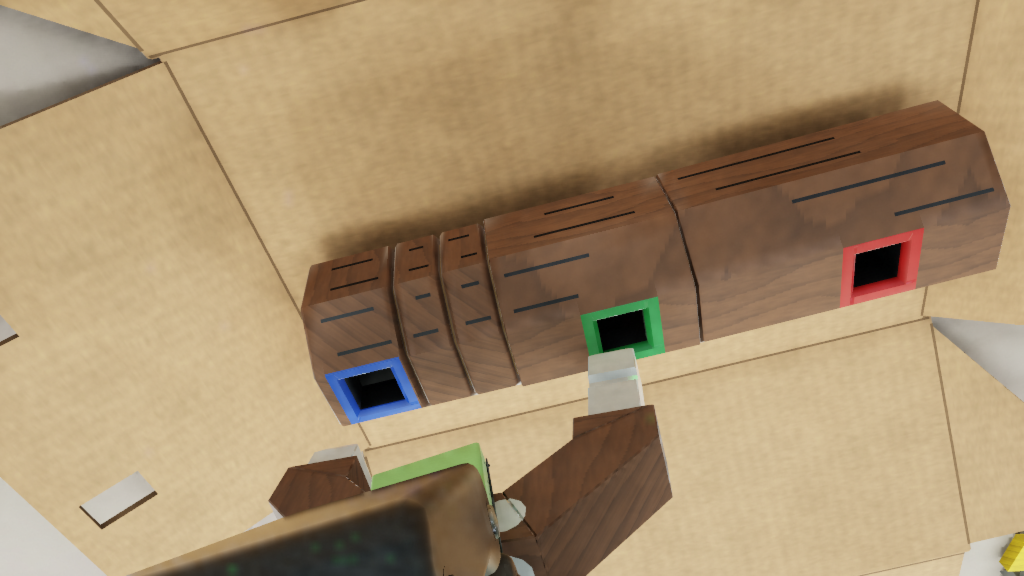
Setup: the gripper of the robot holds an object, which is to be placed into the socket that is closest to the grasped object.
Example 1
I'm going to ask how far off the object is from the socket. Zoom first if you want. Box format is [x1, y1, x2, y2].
[410, 260, 720, 570]
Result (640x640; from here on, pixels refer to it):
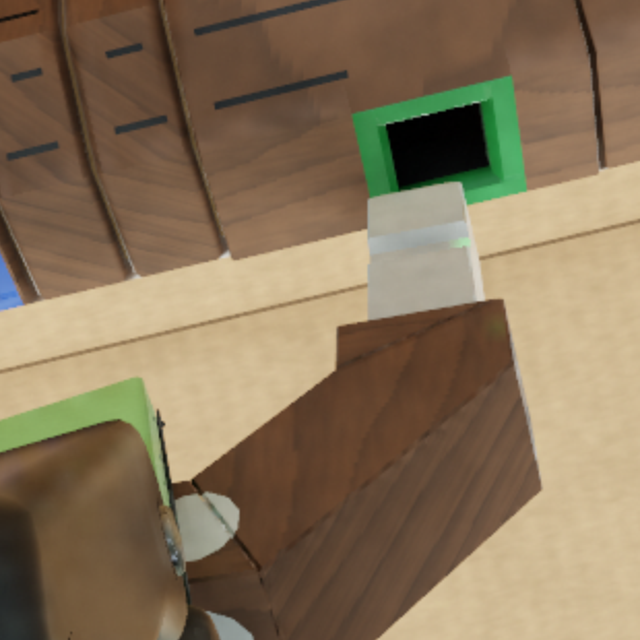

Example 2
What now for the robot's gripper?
Swing the object's rear end 6° right and 17° away from the camera, pivoting on its leading end. Turn it 2° clockwise, as seen from its rear end. Move the object 0.50 cm right and 0.19 cm towards the camera. Then push it straight in.
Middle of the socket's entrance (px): (441, 154)
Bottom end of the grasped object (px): (422, 217)
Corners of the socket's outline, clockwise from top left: (381, 127), (487, 101), (498, 179), (397, 204)
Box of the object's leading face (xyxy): [375, 176, 468, 257]
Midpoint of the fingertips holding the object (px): (79, 510)
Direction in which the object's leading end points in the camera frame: [0.10, -0.39, 0.91]
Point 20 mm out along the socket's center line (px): (479, 261)
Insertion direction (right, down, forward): [-0.11, -0.60, 0.79]
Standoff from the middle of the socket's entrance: 0.81 cm
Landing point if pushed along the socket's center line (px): (409, 175)
